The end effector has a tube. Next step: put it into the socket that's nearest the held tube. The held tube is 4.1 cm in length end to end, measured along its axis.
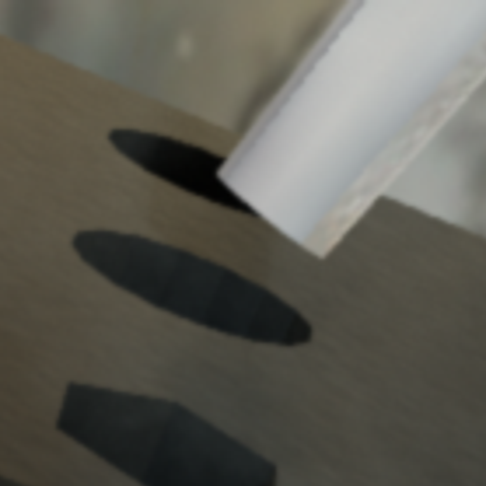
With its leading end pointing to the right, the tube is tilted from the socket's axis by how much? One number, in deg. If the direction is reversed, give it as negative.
-16
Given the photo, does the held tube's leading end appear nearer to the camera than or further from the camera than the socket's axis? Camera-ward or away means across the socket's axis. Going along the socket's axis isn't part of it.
Nearer
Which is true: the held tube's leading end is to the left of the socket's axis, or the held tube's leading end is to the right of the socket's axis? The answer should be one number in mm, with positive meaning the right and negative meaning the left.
2
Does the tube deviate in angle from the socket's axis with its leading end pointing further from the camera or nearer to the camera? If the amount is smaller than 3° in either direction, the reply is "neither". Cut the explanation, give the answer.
Nearer
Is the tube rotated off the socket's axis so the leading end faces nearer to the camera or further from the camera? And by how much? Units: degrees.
6° nearer
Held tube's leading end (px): (268, 217)
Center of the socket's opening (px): (193, 286)
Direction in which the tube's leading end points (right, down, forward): [-0.62, 0.70, 0.36]
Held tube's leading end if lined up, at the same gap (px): (233, 195)
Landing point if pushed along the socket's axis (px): (227, 308)
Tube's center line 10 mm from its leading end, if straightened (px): (359, 11)
